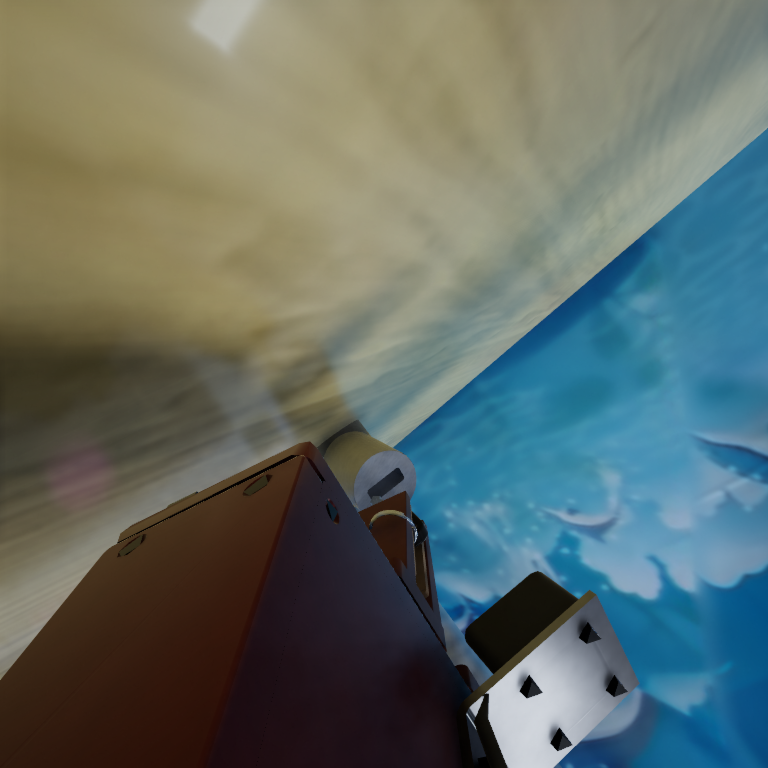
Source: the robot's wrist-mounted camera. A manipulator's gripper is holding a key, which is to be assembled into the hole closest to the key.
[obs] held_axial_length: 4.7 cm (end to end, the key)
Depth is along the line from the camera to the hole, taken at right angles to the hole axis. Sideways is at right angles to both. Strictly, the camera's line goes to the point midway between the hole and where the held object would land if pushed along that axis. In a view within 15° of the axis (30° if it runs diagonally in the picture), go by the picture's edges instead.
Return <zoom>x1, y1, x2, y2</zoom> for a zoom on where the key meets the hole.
<zoom>310, 430, 430, 550</zoom>
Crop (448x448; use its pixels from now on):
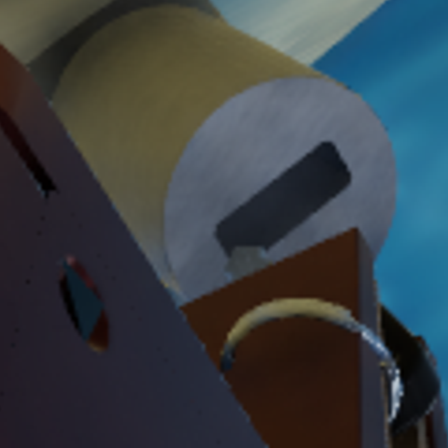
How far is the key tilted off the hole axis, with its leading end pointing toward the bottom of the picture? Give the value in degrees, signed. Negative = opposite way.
-10
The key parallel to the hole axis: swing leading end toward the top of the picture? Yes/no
no
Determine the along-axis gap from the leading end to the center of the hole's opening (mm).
2.6 mm
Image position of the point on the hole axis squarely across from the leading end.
(294, 211)
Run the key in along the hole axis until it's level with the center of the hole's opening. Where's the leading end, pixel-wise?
(228, 244)
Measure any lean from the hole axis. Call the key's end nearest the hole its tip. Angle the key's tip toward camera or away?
toward
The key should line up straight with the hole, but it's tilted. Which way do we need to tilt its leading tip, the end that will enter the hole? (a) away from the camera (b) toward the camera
b
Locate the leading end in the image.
(238, 251)
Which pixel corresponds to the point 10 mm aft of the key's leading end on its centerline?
(259, 288)
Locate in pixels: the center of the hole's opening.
(284, 204)
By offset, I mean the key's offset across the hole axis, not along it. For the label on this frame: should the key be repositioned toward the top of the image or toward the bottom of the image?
Top
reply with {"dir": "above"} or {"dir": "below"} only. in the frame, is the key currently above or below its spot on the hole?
{"dir": "below"}
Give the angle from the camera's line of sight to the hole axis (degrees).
33 degrees
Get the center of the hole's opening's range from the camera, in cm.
22.5 cm
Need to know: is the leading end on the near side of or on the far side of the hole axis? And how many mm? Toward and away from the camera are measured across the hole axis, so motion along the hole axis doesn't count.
near side, 3.1 mm
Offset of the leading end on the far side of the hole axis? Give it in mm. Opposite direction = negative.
-3.1
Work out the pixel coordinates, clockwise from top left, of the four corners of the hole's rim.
(210, 229), (329, 136), (355, 181), (237, 274)
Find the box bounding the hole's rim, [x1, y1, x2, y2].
[210, 136, 355, 274]
